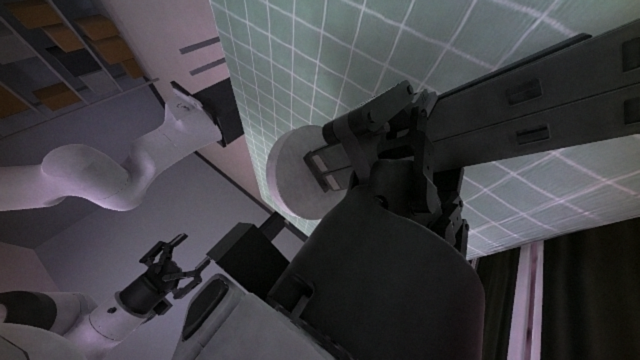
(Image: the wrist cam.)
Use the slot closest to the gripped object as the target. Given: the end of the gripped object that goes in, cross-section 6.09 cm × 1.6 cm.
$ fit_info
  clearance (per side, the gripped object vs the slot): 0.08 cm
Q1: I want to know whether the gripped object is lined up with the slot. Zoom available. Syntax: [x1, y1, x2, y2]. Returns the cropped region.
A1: [240, 10, 590, 360]
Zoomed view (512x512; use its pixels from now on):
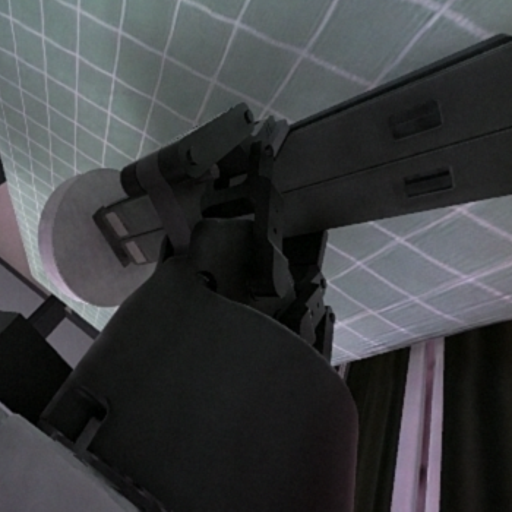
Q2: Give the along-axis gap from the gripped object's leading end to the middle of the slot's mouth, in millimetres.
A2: 10 mm
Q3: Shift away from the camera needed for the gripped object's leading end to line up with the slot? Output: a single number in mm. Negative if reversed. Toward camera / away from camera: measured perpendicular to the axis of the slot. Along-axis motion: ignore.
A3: 1
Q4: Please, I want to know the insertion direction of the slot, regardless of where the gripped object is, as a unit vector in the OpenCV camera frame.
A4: [-0.64, -0.01, 0.77]
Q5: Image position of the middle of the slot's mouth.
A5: x=114, y=238
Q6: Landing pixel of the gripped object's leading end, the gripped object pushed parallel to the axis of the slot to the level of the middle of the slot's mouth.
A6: x=113, y=236
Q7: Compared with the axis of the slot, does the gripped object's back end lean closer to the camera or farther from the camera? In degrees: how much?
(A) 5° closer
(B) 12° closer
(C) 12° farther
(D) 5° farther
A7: D
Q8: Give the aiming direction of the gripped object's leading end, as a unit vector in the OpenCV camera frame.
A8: [-0.69, 0.18, 0.70]
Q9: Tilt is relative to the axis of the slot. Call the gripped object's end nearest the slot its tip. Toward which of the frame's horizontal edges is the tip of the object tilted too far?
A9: Toward the bottom edge
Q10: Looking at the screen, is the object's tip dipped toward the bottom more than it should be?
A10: Yes
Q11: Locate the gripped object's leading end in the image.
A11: x=121, y=236
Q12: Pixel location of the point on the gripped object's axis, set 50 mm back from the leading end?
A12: x=165, y=222
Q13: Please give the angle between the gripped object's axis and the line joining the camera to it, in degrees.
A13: 47°
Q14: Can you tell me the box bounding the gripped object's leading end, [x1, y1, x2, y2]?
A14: [98, 205, 140, 265]
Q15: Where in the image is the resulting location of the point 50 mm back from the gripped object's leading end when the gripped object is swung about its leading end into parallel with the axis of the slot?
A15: x=163, y=234
